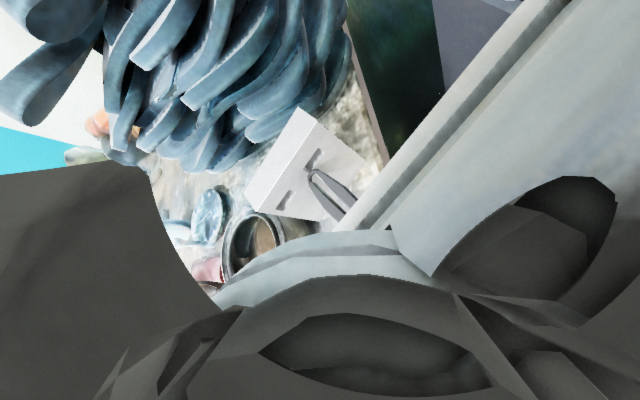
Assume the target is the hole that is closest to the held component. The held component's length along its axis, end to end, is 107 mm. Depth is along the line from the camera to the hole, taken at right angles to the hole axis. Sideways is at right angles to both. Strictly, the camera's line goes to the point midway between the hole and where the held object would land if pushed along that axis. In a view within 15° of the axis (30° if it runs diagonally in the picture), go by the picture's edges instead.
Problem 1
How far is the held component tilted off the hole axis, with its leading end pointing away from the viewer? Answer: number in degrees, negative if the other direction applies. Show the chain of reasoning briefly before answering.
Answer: If it were straight, the held component would be seen about 50° from end-on
It's seen about 49° from end-on
Its rear end leans 50 - 49 = 1° toward the viewer, so its leading end points away from the viewer
So: 1
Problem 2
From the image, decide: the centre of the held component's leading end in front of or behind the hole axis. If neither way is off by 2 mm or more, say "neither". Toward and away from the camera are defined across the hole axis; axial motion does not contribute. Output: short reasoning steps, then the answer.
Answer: Leading end at (309, 172), hole at (314, 161)
Gap along the axis ≈ 1.1 mm
Pushed straight in, it lands at (308, 171)
Its miss has a component of 3.5 px away from the viewer
Scale that way ≈ 0.81 px/mm
Offset = 3.5 / 0.81 = 4.3 mm
So: behind
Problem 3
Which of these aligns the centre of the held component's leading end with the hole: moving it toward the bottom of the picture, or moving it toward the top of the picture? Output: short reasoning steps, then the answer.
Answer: Leading end at (309, 172), hole at (314, 161)
Gap along the axis ≈ 1.1 mm
Pushed straight in, it lands at (308, 171)
Its miss has a component of 11.4 px toward the bottom of the picture
Scale that way ≈ 1.24 px/mm
Offset = 11.4 / 1.24 = 9.2 mm
So: up
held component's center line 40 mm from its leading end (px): (340, 202)
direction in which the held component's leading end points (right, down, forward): [-0.57, -0.61, 0.56]
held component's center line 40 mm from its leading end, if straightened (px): (340, 202)
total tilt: 1°
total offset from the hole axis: 10.2 mm
